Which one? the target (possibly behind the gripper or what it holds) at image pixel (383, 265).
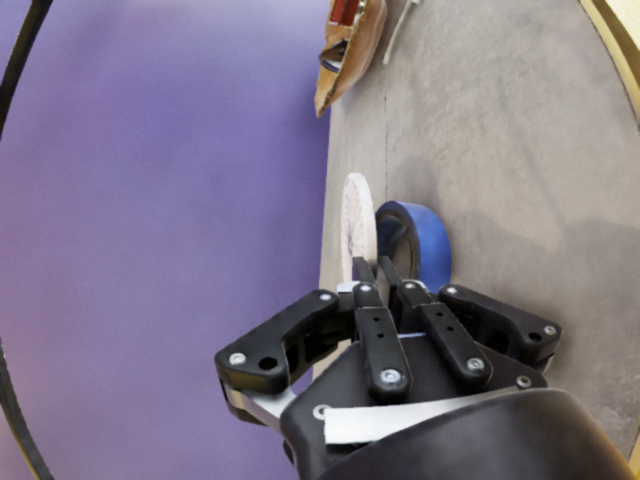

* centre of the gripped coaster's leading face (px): (360, 245)
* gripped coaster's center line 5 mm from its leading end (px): (354, 245)
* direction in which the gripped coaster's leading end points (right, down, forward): [1.00, -0.03, 0.06]
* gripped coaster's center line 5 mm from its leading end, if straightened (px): (354, 244)
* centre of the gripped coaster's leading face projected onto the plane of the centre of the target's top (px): (382, 247)

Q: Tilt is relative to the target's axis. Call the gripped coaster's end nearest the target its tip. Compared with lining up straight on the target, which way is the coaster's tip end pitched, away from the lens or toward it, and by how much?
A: Toward the lens, 12°

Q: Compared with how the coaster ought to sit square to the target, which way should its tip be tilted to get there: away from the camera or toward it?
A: Away from the camera

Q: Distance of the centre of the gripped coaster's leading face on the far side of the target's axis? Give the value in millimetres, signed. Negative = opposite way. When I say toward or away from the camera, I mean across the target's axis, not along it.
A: 4.3

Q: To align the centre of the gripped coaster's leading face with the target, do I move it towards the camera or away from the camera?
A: towards

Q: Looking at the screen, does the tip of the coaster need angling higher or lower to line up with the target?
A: Lower

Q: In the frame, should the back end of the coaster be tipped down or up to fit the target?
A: up
